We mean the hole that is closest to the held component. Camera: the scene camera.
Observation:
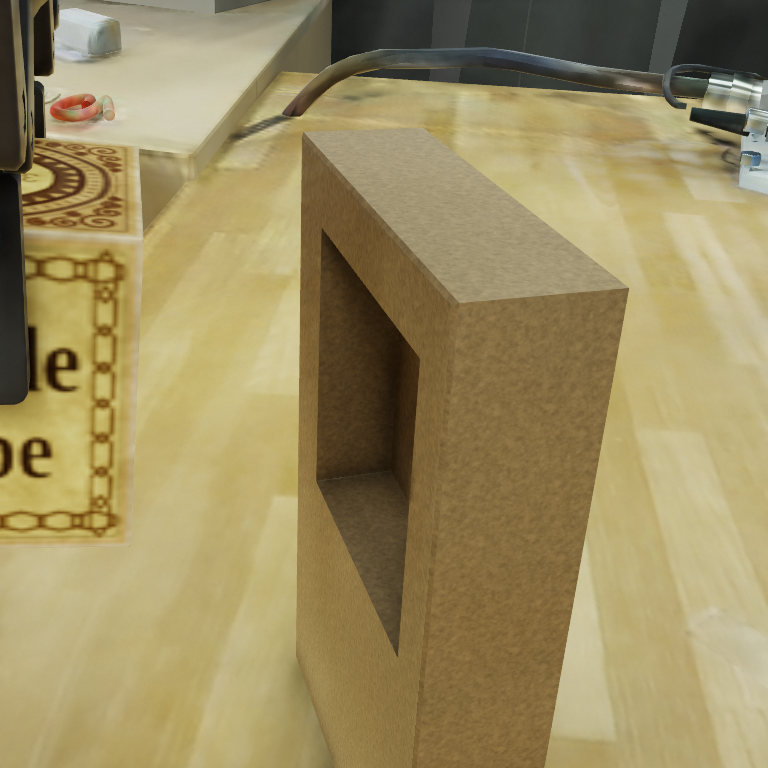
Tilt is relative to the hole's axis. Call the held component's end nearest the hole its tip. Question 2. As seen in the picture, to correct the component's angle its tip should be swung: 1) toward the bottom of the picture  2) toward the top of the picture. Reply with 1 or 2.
2
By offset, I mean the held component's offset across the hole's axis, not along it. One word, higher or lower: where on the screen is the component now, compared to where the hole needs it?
higher
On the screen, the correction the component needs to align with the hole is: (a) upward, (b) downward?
(b) downward
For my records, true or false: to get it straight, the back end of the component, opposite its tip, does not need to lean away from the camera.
True
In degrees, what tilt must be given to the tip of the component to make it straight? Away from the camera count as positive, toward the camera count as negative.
+2°
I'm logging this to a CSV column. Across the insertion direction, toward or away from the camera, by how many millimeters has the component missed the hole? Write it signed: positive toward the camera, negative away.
-11.9
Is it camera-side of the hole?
No.
